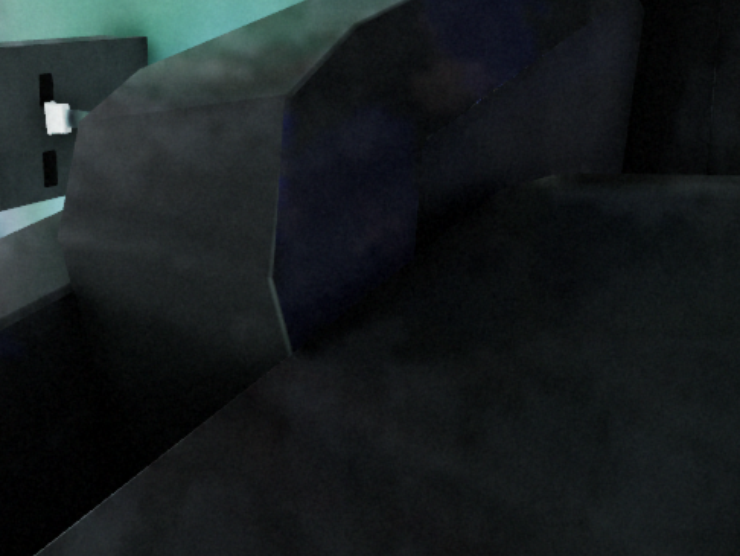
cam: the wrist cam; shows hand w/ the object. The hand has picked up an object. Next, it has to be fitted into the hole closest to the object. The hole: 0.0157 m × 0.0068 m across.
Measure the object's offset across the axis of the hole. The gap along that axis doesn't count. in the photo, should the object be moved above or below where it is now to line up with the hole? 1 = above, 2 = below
1
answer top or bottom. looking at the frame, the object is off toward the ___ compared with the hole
bottom
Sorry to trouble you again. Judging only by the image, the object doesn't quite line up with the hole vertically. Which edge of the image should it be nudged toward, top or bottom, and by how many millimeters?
Top, 10.6 mm
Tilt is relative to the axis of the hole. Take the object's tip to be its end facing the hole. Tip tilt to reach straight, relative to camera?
3° toward the camera.
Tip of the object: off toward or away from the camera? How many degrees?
Away, 3°
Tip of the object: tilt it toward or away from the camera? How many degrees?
Toward, 3°
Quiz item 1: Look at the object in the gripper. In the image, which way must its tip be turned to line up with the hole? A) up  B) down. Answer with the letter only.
A
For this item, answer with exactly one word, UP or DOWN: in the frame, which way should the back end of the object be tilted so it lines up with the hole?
DOWN
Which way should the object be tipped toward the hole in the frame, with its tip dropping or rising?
rising
